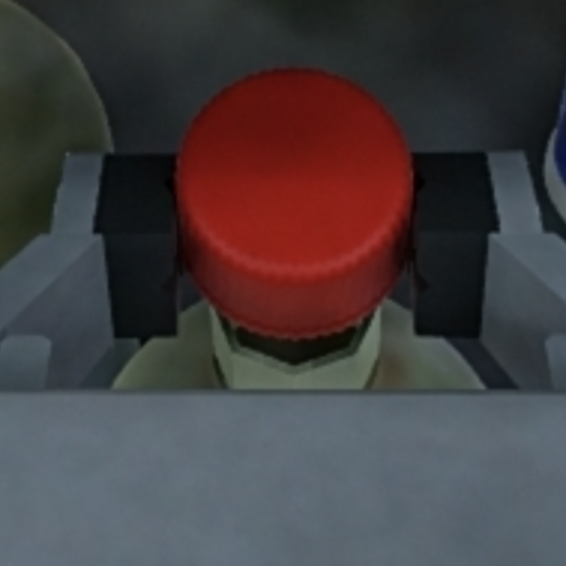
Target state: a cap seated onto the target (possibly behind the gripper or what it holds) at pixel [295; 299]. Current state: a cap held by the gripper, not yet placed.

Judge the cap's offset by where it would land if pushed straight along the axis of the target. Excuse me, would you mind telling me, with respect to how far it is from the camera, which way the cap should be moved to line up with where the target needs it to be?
Farther from the camera

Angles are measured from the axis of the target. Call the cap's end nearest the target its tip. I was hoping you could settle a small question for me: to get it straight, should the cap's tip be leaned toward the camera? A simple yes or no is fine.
Yes

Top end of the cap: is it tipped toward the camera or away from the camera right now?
toward

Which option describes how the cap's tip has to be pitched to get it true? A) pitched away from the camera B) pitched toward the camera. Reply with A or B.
B
